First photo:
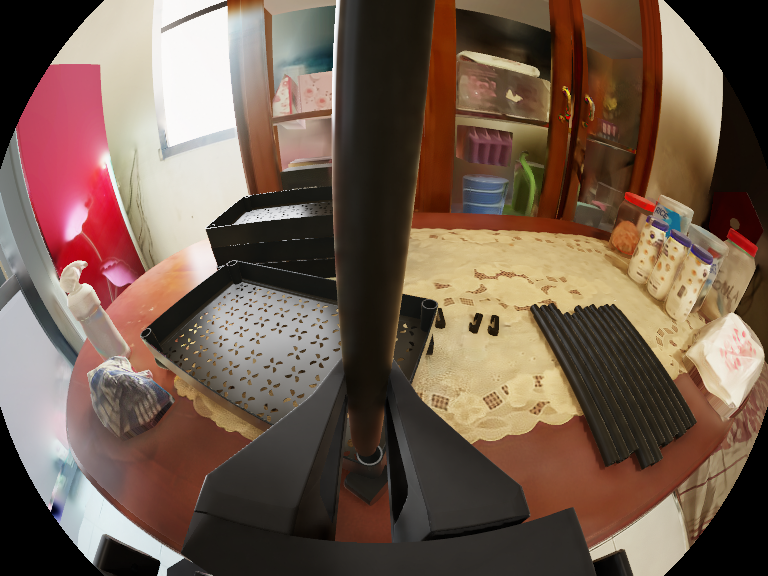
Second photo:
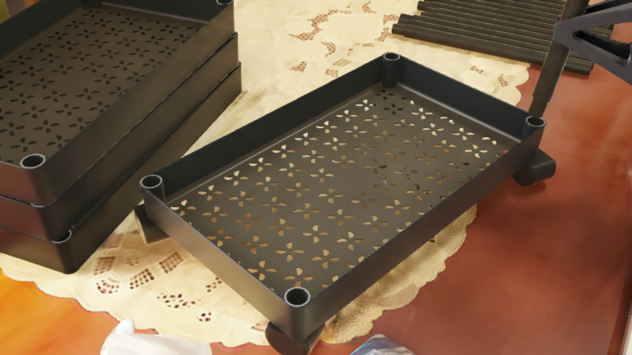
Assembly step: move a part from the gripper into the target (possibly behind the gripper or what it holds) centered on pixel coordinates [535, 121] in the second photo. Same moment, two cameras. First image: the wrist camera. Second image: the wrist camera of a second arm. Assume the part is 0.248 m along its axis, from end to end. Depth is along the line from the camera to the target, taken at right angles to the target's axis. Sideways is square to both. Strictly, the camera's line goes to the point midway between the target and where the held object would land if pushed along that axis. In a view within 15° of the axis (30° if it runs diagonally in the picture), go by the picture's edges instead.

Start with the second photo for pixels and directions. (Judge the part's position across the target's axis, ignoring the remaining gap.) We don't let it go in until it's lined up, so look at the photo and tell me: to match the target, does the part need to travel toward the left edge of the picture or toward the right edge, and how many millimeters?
Toward the right edge, 2 mm
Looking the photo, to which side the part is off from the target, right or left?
Left
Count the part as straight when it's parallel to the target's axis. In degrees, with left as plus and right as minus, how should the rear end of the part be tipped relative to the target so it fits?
+6°
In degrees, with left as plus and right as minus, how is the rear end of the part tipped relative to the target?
-6°
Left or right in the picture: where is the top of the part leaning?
Right
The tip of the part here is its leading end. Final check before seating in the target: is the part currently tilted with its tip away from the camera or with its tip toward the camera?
It is tilted with its tip 4° toward the camera.
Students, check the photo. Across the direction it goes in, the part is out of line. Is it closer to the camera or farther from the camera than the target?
Closer
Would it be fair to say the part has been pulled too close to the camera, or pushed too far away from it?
pulled
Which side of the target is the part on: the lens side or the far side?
the lens side
